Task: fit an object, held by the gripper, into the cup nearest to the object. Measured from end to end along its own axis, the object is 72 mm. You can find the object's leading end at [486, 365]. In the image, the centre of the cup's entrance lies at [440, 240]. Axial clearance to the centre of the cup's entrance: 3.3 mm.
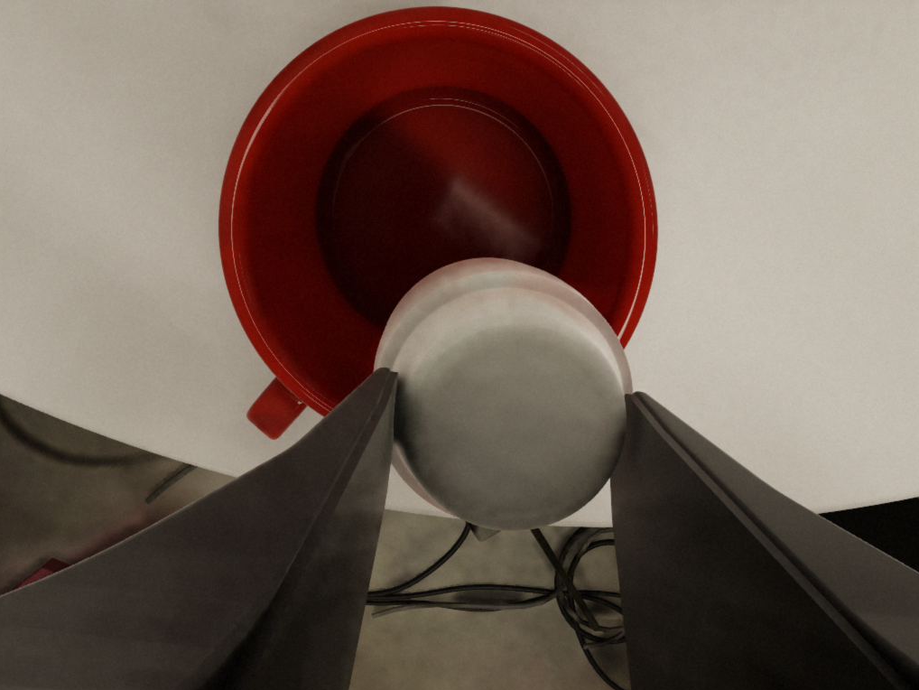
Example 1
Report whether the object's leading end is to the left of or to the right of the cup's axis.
right
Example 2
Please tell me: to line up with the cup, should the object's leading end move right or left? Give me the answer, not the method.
left
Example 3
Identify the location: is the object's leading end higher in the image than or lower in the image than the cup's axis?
lower
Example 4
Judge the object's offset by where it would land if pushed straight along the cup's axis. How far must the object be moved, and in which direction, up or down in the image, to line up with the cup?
25.7 mm up
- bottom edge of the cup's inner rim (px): [441, 432]
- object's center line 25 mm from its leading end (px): [492, 393]
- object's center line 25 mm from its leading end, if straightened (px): [491, 396]
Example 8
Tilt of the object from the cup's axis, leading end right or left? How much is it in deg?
0.4 degrees left
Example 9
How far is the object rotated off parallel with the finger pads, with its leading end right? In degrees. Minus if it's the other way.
-0.6
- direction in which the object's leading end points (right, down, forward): [-0.01, -0.18, 0.98]
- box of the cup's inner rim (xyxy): [242, 30, 639, 432]
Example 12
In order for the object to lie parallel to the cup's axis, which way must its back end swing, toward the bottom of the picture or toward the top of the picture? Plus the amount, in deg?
1.3 degrees down
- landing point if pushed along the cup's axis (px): [486, 361]
